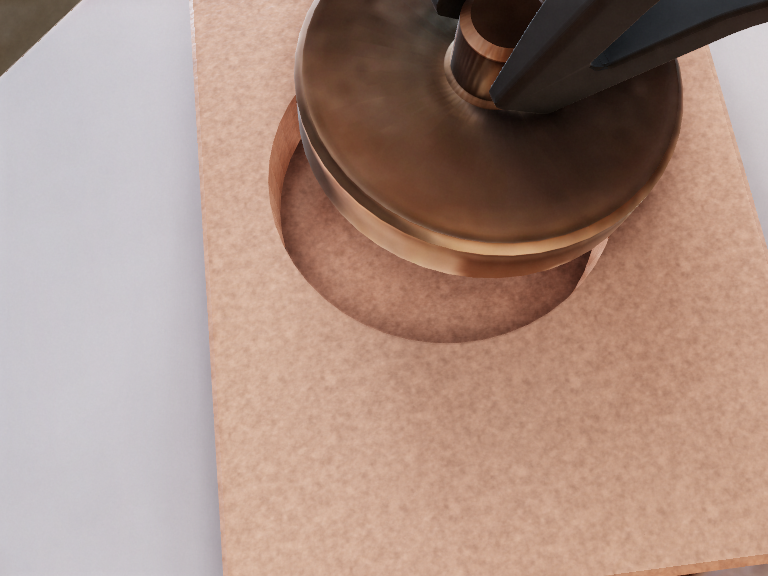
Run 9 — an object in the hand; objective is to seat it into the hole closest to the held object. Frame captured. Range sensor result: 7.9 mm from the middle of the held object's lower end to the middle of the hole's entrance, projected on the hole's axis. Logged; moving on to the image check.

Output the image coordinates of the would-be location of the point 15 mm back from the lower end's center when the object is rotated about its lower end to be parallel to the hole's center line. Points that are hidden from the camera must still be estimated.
(488, 66)

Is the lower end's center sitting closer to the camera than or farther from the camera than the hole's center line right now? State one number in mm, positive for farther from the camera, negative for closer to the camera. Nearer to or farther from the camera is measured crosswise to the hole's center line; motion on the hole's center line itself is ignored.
10

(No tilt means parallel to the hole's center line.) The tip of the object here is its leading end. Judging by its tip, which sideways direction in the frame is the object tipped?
Left

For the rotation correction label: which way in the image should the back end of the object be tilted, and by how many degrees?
Left, 3°

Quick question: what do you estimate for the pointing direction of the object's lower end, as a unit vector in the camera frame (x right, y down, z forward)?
[-0.05, 0.31, 0.95]

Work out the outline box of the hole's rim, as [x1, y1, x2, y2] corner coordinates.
[269, 22, 618, 342]

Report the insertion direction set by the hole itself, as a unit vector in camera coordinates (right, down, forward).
[0.01, 0.28, 0.96]

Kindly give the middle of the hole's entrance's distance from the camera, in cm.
14.8 cm

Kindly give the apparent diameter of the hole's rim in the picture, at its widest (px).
350

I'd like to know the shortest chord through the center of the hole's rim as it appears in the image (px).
319

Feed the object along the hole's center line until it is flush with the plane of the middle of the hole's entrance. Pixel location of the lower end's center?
(473, 131)

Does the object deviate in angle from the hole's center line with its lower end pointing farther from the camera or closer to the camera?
Closer

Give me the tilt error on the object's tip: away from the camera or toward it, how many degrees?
Toward the camera, 3°

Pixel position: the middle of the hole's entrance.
(442, 172)

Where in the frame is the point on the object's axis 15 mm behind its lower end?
(493, 63)
